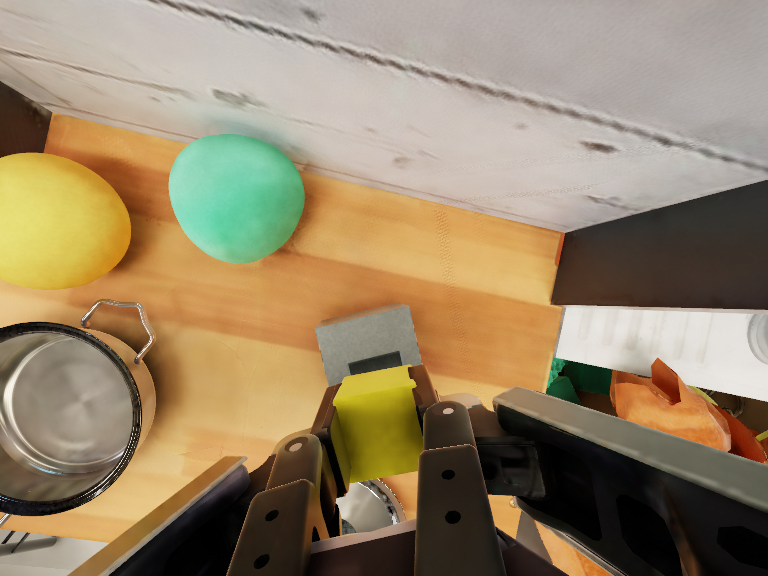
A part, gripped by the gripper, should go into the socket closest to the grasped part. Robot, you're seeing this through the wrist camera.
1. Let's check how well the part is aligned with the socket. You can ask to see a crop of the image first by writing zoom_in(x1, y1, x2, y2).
zoom_in(230, 300, 430, 500)
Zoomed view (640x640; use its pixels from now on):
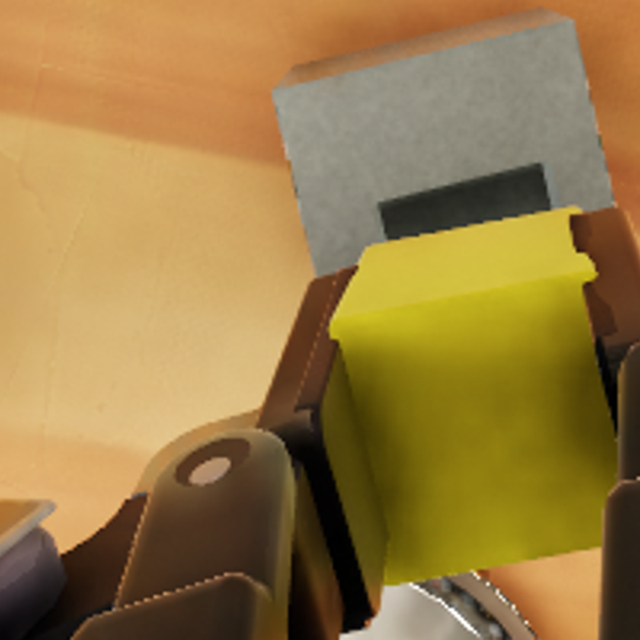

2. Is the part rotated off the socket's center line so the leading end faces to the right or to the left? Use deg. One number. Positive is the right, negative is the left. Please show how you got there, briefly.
Leading end at (493, 331)
20 mm back along its center line: (490, 396)
If it were straight, that would be at (509, 393)
The difference has a component of 19.5 px to the left
At about 8.86 px/mm, that's 19.5 / 8.86 = 2.2 mm
Its tail end leans asin(2.2 / 20) = 6° that way, so its leading end points to the right
Final answer: +6

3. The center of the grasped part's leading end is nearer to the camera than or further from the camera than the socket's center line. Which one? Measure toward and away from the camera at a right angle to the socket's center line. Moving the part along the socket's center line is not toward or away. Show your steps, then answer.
Leading end at (493, 331), socket at (481, 270)
Gap along the axis ≈ 36.8 mm
Pushed straight in, it lands at (472, 255)
Its miss has a component of 17.9 px nearer to the camera
Scale that way ≈ 5.98 px/mm
Offset = 17.9 / 5.98 = 3.0 mm
Final answer: Nearer

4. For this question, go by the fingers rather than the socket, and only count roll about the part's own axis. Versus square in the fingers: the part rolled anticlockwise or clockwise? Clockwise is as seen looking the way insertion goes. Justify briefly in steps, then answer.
Across its leading end, its midline runs from (384, 352) to (602, 311)
Square in the fingers, that would run from (385, 357) to (601, 306)
So it's rolled about 3° clockwise
Final answer: Clockwise

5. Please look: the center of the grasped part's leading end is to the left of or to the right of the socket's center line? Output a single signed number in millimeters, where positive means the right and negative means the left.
-0.8

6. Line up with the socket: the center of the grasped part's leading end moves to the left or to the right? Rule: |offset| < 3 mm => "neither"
neither
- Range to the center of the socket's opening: 18.7 cm
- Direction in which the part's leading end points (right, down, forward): [0.02, -0.02, 1.00]
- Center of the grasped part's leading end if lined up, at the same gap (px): (504, 351)
